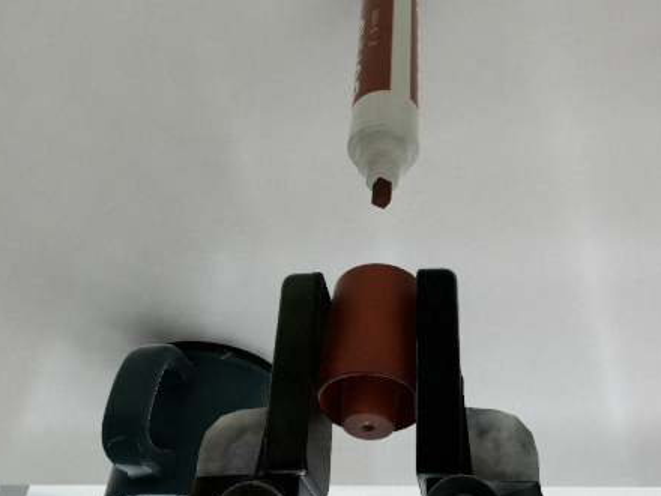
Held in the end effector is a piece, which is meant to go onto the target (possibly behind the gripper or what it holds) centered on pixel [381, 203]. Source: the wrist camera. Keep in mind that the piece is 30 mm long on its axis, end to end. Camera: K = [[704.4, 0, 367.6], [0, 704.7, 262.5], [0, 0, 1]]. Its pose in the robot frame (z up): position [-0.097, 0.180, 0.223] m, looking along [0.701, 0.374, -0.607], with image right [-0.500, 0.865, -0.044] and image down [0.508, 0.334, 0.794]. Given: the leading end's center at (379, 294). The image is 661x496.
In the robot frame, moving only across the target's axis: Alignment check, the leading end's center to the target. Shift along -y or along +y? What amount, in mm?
+y, 2.2 mm

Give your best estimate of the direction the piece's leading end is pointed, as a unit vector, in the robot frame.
[0.09, 0.09, -0.99]

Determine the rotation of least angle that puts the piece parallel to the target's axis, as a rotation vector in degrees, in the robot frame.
[-5, 5, 0]

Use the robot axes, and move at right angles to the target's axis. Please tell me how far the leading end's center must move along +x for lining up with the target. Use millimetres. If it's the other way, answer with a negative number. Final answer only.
4.8

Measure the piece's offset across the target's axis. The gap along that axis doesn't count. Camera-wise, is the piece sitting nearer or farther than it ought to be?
nearer

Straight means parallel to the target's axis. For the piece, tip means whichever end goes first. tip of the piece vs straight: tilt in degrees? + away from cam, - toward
+7°

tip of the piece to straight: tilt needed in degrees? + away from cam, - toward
-7°
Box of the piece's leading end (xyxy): [333, 262, 425, 323]
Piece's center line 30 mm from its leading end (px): (367, 426)
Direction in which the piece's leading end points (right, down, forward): [0.08, -0.71, 0.70]

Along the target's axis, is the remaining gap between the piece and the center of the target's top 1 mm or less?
No
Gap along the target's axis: 29.1 mm
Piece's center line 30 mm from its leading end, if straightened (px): (373, 436)
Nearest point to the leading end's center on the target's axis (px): (376, 308)
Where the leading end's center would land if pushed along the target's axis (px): (383, 187)
